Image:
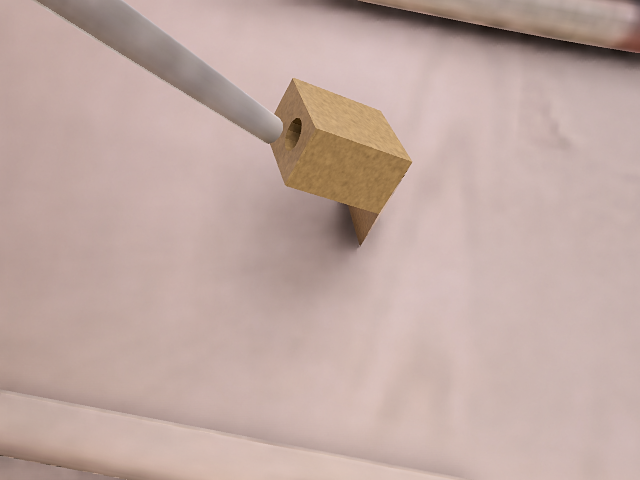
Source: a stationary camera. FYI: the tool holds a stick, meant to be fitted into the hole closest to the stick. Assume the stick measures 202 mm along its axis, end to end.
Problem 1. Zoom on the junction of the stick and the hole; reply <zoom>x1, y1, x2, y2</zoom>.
<zoom>140, 10, 360, 230</zoom>
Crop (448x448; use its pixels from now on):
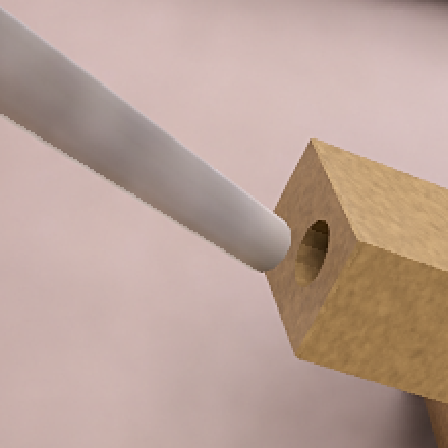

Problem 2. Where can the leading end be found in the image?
x=267, y=245

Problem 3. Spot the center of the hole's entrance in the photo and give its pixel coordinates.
x=311, y=253

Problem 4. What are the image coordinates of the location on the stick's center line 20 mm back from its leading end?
x=171, y=180

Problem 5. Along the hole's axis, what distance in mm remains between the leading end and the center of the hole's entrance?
6.7 mm

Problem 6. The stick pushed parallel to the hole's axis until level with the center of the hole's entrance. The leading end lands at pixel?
x=310, y=260

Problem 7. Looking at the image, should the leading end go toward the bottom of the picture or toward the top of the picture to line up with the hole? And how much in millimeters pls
Up, 0.9 mm

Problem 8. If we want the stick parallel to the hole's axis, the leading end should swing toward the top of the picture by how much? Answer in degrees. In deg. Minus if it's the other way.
+11

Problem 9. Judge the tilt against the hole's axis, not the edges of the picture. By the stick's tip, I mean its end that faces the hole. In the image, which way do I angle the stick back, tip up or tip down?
Tip up

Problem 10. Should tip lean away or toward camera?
toward

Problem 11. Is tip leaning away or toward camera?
away
